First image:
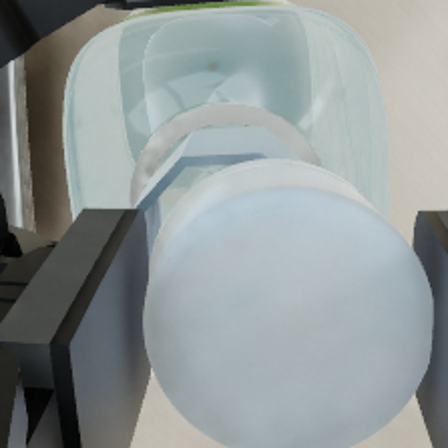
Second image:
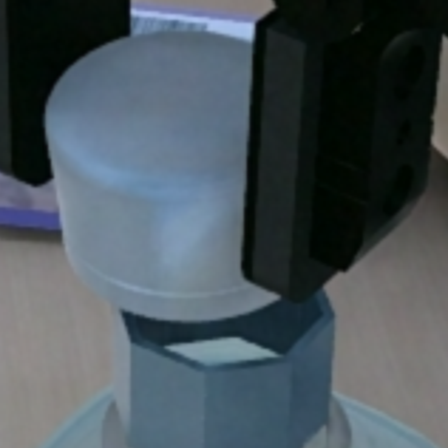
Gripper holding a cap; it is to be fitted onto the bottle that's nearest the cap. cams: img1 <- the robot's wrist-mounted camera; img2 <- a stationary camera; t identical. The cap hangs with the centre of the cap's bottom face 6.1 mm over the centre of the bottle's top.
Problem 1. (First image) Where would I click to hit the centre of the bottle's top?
(226, 247)

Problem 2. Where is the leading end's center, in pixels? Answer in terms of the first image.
(274, 281)

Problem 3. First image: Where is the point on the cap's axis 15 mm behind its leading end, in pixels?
(274, 321)

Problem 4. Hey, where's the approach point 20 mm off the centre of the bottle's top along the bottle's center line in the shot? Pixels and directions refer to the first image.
(215, 308)

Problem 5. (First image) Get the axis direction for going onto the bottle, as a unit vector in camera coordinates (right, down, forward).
[-0.03, -0.25, 0.97]

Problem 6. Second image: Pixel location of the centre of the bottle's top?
(225, 302)

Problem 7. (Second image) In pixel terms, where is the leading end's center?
(194, 234)

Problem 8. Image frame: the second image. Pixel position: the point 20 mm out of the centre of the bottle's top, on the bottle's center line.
(230, 170)

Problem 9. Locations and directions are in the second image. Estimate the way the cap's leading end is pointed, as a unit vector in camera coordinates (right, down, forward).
[0.00, 0.76, 0.65]

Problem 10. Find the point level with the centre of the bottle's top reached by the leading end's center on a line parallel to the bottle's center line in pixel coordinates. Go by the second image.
(193, 273)

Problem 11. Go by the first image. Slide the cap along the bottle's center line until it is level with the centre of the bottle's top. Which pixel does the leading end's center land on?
(274, 264)

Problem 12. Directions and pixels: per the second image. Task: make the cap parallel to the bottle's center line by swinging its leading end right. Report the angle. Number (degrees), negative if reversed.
-3.3

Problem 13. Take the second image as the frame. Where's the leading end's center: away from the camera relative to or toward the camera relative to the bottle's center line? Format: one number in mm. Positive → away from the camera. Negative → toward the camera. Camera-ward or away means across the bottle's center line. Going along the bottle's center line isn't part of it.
5.5

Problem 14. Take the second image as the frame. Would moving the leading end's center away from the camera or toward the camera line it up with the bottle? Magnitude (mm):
toward, 5.5 mm

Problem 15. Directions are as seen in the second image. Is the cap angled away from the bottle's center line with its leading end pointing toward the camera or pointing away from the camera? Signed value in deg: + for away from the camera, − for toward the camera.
4.2

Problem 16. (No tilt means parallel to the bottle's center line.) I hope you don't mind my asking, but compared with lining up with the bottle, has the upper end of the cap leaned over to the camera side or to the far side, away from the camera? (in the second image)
Camera side

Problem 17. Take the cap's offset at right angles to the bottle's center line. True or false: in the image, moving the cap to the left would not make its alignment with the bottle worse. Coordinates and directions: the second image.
False

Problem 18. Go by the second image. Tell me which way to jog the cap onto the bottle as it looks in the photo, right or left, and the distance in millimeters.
Right, 4.0 millimeters
